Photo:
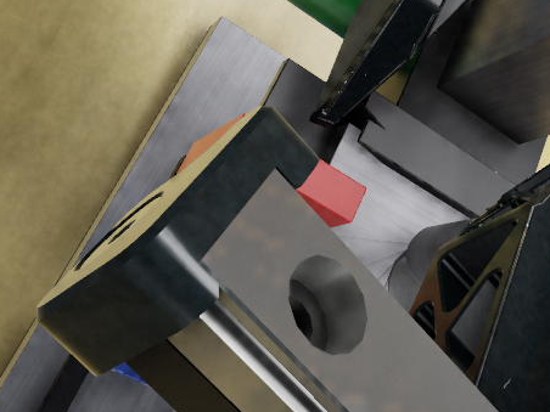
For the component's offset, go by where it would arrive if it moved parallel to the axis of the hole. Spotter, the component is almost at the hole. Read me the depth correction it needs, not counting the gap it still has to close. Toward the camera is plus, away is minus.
-1.3 mm
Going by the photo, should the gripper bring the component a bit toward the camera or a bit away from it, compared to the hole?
A bit away from the camera, 1.3 mm.
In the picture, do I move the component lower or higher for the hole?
Move it lower in the picture.
